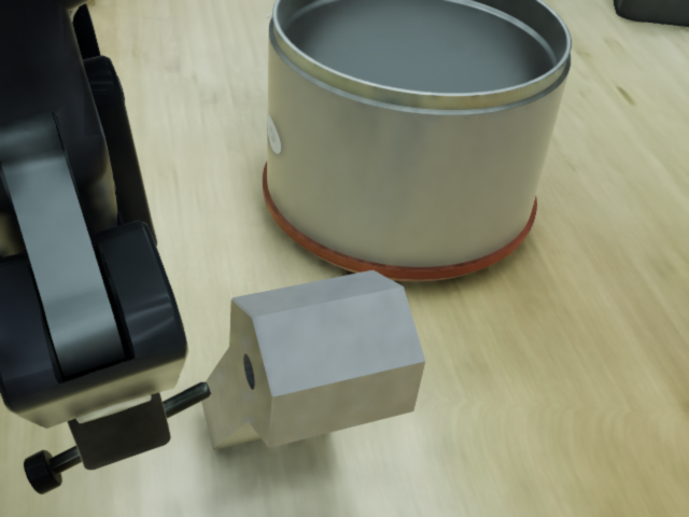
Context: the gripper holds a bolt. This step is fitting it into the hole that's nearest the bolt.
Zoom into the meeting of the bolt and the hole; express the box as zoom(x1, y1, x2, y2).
zoom(150, 310, 290, 450)
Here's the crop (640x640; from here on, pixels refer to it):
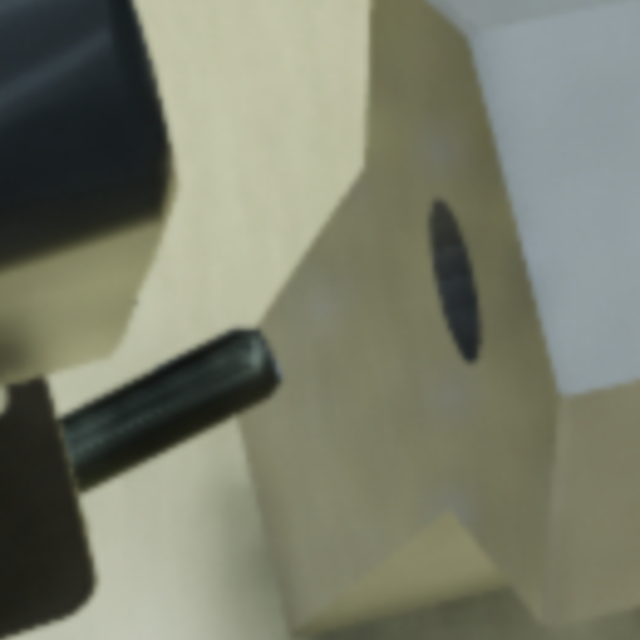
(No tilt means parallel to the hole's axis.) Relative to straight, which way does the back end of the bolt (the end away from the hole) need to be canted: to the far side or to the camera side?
Camera side
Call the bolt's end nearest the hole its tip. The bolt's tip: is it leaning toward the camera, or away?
toward
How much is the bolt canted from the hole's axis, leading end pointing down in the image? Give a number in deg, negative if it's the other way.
-14
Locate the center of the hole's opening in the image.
(454, 281)
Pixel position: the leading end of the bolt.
(270, 354)
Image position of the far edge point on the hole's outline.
(436, 285)
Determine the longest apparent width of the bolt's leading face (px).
80 px
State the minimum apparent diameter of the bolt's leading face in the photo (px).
8 px
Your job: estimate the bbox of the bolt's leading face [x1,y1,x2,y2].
[252, 318, 288, 389]
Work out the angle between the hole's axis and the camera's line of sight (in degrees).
77°
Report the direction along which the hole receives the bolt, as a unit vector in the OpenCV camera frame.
[0.93, -0.18, 0.33]
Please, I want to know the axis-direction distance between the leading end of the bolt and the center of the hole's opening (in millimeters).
11.4 mm
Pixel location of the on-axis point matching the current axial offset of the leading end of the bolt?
(252, 326)
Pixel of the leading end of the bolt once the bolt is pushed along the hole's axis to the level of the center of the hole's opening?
(474, 307)
